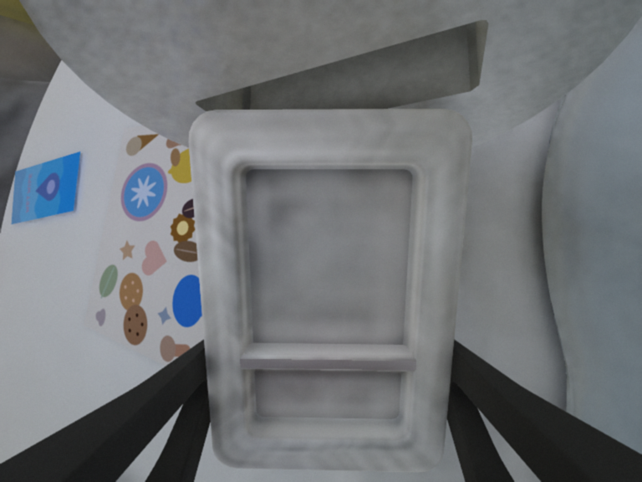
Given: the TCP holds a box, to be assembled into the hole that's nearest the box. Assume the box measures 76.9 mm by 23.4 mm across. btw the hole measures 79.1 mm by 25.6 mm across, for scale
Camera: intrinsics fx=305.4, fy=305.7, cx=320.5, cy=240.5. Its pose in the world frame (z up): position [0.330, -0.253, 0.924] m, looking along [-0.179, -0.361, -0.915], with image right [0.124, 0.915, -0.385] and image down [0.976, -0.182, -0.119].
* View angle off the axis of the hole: 57°
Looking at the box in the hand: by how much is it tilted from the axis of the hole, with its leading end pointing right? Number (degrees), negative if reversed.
0
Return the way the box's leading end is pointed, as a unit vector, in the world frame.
[-0.92, 0.25, 0.29]
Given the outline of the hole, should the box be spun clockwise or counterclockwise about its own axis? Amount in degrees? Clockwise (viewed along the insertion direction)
Counterclockwise, 21°
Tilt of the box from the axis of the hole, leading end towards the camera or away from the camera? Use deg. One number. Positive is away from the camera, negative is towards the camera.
-18
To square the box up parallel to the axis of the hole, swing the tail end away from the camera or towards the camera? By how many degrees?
Towards, 18°
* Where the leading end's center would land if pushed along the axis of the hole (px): (329, 101)
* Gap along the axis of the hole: 4.9 mm
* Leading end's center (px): (329, 117)
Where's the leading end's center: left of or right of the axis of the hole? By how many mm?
Left, 0.3 mm
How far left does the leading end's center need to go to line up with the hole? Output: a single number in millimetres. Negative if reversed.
-0.3
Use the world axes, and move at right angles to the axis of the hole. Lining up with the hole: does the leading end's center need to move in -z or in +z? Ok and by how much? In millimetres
+z, 2.4 mm
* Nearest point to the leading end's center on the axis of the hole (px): (330, 112)
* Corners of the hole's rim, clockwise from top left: (192, 102), (489, 17), (478, 89), (244, 138)
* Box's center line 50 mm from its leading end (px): (328, 278)
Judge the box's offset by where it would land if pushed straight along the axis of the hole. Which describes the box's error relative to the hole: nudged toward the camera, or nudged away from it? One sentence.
It's nudged away from the camera.
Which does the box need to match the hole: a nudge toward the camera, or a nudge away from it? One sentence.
It needs a nudge toward the camera.
